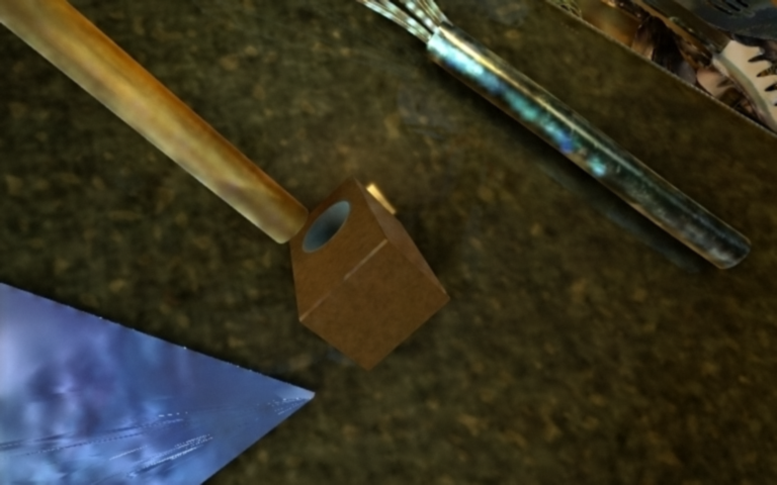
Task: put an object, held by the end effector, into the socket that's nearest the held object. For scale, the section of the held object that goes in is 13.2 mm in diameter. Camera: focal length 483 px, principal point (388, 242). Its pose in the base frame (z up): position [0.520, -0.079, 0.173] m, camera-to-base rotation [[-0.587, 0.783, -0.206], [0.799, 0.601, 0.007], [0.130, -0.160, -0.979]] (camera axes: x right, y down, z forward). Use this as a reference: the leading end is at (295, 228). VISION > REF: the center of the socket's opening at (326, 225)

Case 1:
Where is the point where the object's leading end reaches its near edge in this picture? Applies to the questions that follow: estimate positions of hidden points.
(301, 233)
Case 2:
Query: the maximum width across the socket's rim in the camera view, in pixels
63 px
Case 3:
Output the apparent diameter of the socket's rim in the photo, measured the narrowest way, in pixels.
23 px
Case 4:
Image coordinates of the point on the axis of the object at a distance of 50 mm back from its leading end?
(146, 105)
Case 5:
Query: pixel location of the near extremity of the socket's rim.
(335, 233)
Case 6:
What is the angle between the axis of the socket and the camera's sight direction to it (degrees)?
69°
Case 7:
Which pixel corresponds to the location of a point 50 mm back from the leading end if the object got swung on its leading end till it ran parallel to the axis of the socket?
(148, 103)
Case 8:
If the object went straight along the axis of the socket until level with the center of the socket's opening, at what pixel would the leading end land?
(307, 238)
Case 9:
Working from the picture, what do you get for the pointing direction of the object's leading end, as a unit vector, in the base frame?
[-0.01, 0.87, -0.49]
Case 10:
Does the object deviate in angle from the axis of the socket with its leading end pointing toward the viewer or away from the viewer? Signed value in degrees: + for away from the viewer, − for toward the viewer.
1
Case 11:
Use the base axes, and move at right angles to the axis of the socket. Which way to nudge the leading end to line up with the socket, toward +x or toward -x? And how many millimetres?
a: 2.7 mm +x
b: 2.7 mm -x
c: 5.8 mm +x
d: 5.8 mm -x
d
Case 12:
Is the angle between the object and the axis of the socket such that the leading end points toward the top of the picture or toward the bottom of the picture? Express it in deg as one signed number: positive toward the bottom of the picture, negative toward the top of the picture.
-1
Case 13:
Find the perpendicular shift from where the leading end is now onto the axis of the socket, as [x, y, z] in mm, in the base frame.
[-5.8, 2.5, 4.8]
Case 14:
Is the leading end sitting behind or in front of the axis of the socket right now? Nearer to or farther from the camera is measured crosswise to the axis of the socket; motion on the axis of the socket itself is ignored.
Behind
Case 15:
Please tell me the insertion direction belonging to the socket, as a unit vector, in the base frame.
[0.00, 0.88, -0.47]
